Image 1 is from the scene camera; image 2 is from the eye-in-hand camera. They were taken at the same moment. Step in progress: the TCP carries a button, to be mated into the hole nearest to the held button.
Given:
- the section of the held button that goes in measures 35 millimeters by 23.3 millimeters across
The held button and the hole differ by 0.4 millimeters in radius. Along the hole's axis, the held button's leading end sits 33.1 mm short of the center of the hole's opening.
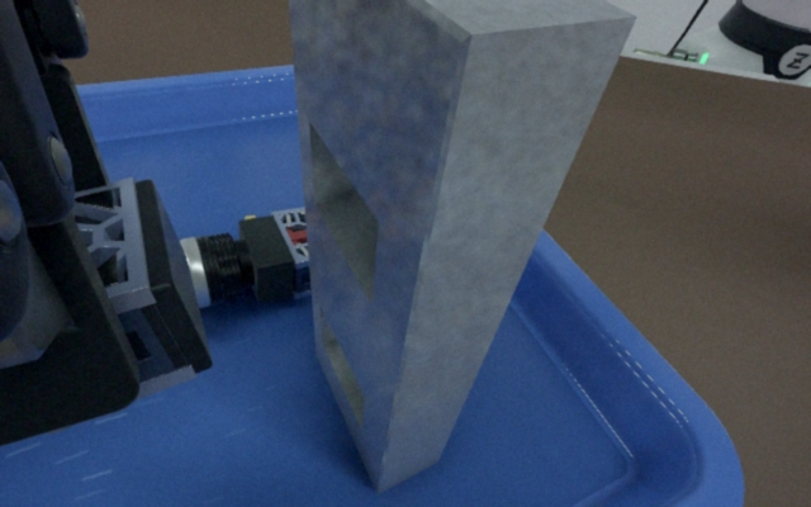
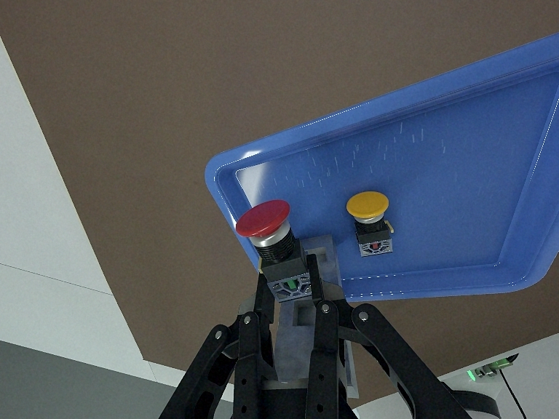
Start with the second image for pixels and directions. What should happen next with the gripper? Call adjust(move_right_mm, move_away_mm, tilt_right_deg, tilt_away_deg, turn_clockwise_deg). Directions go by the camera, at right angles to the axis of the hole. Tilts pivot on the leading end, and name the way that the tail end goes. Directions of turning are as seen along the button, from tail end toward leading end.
adjust(0.2, -2.8, -1, -3, 8)
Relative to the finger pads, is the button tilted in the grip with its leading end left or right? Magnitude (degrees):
2° right
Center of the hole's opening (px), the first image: (340, 211)
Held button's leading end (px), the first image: (181, 267)
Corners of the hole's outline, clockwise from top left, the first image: (309, 120), (378, 223), (371, 305), (314, 203)
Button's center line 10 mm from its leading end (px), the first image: (124, 285)
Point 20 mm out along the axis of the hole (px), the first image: (247, 235)
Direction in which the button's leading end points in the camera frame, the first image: [0.88, -0.32, 0.35]
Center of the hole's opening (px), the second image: (311, 311)
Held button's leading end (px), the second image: (298, 287)
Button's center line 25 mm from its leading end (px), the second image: (288, 267)
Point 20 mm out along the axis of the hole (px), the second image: (304, 299)
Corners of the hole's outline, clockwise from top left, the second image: (294, 300), (330, 297), (332, 324), (292, 326)
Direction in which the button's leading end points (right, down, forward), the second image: [0.37, 0.83, 0.42]
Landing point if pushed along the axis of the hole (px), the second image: (310, 309)
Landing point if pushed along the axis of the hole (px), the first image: (342, 224)
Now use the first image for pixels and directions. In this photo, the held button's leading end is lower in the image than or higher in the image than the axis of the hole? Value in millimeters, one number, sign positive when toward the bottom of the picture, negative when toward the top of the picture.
2.7
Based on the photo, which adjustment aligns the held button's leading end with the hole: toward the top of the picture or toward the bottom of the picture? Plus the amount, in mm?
2.7 mm up
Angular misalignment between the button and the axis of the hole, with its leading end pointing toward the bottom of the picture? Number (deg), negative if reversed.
-2
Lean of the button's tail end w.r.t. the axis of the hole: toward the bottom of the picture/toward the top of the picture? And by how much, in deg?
2° down
